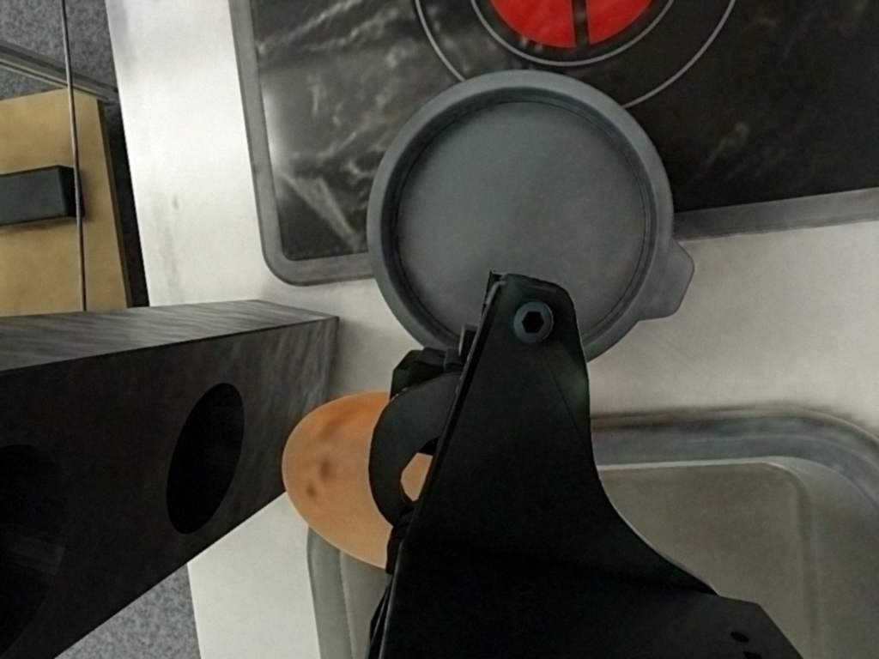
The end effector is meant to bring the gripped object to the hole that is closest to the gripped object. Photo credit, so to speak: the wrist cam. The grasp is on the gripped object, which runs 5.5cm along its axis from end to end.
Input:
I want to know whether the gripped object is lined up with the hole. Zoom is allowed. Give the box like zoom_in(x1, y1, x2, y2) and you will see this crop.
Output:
zoom_in(80, 219, 520, 659)
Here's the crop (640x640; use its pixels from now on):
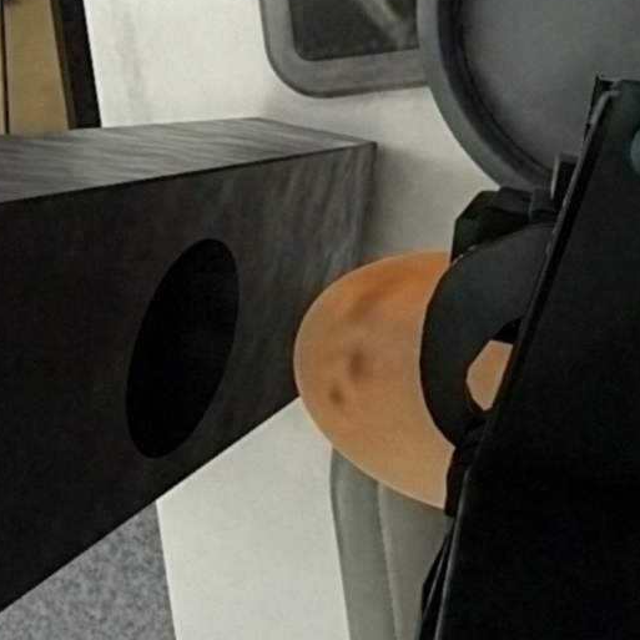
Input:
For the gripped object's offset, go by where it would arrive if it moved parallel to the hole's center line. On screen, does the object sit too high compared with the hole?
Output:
Yes
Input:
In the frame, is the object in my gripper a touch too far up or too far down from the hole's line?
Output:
up
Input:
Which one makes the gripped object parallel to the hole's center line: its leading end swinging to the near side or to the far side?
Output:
far side
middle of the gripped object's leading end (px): (299, 335)
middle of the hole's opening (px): (187, 347)
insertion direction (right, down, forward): [-0.96, -0.20, 0.18]
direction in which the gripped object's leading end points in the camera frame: [-0.97, -0.24, 0.08]
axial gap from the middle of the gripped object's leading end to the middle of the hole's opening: 16.5 mm
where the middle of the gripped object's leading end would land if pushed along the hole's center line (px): (198, 310)
